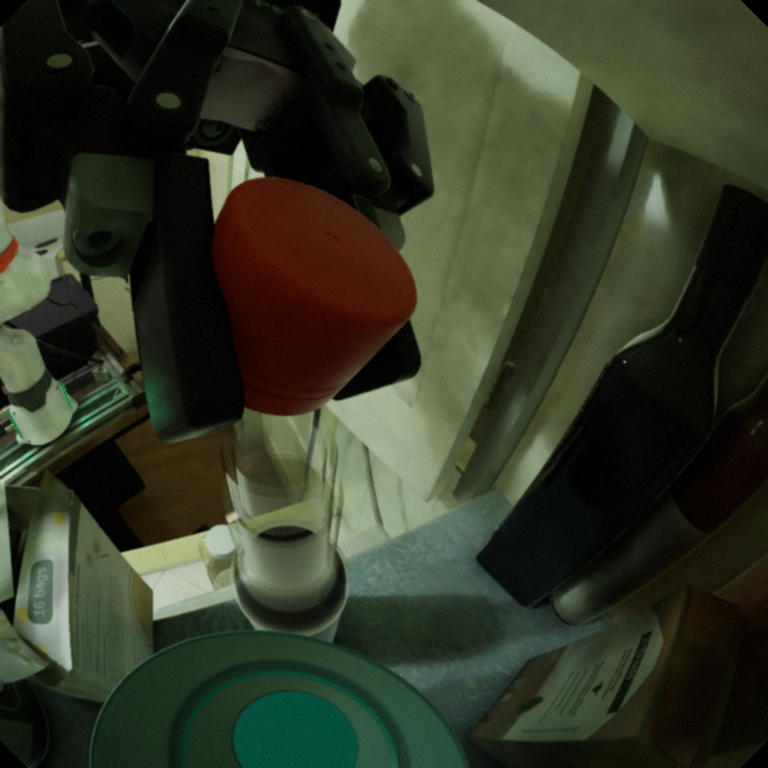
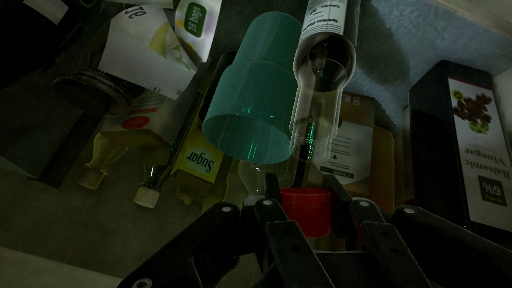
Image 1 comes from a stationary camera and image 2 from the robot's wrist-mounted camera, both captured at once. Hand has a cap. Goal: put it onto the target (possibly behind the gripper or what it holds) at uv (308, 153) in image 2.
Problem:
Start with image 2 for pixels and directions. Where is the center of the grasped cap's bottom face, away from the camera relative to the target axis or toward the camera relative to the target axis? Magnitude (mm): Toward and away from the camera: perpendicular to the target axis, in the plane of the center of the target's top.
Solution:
toward, 3 mm
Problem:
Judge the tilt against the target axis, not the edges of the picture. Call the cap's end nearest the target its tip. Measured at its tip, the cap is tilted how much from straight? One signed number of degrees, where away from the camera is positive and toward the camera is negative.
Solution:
-27°
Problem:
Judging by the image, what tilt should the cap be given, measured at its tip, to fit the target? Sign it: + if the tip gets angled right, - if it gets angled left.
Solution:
9°
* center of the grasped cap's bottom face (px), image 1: (266, 336)
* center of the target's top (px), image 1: (279, 448)
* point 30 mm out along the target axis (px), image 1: (277, 326)
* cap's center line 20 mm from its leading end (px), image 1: (323, 250)
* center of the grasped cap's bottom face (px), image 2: (302, 190)
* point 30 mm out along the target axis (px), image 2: (301, 197)
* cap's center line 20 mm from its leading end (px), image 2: (302, 225)
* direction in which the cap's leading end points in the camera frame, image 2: [0.02, -1.00, 0.05]
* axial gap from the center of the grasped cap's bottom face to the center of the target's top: 27 mm
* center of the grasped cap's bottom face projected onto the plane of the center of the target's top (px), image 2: (309, 151)
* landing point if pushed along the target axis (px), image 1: (270, 440)
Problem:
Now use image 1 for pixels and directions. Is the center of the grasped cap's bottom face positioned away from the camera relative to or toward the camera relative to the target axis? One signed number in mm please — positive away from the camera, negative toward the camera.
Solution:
2
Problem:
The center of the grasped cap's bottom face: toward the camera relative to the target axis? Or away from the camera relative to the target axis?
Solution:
away
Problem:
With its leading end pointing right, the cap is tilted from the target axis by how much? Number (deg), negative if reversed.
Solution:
-23
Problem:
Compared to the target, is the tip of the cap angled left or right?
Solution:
Left.
